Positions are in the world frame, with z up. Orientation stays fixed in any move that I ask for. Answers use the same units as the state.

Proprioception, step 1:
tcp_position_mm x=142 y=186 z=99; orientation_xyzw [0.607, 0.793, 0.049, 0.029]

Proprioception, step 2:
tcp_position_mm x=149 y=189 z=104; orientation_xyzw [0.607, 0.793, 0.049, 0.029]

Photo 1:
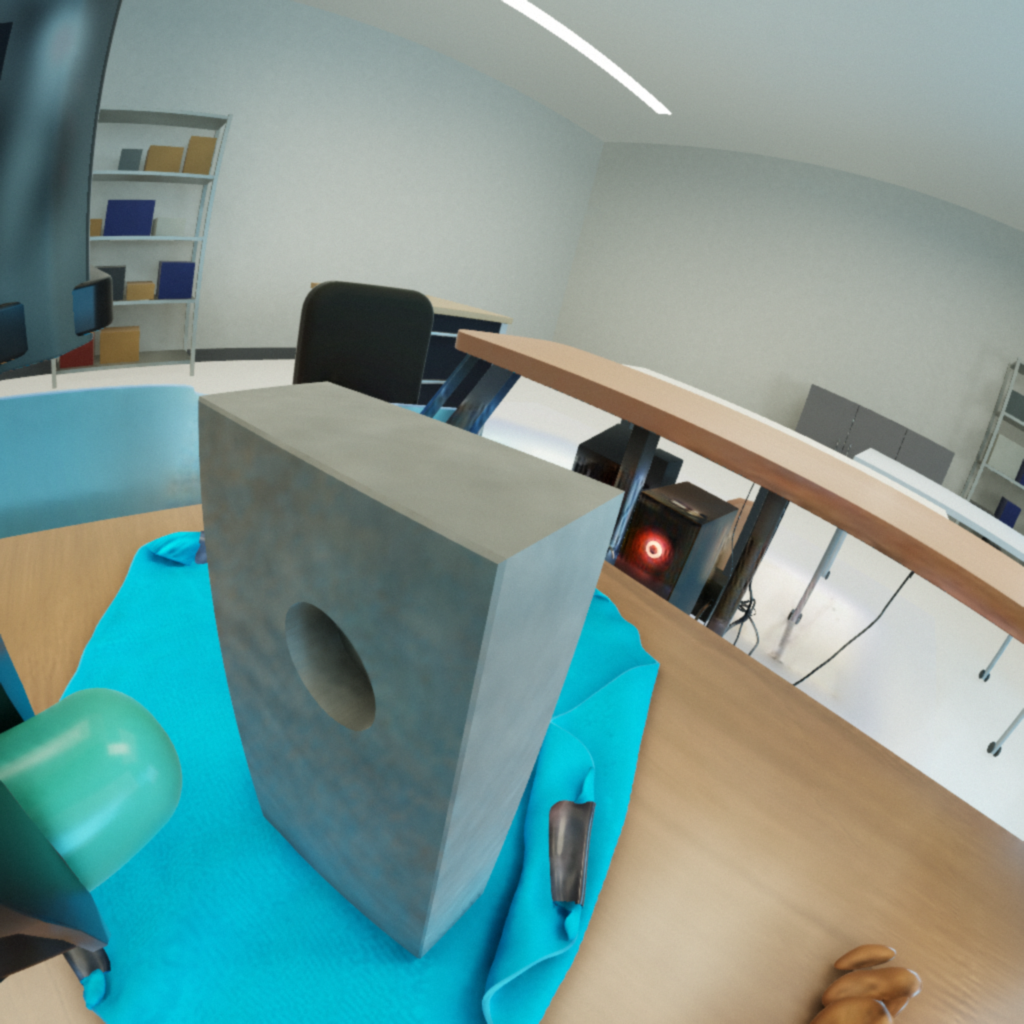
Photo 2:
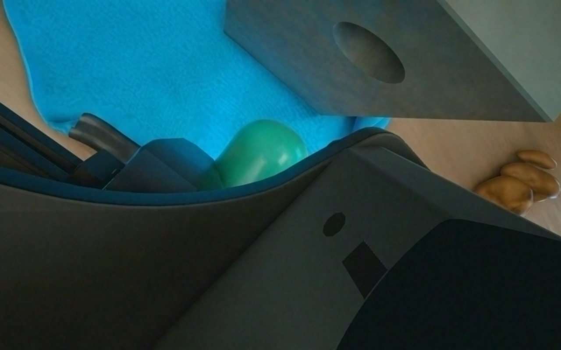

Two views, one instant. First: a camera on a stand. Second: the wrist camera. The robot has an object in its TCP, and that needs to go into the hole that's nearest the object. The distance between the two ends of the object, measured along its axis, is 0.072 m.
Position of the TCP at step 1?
x=142 y=186 z=99
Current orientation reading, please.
[0.607, 0.793, 0.049, 0.029]
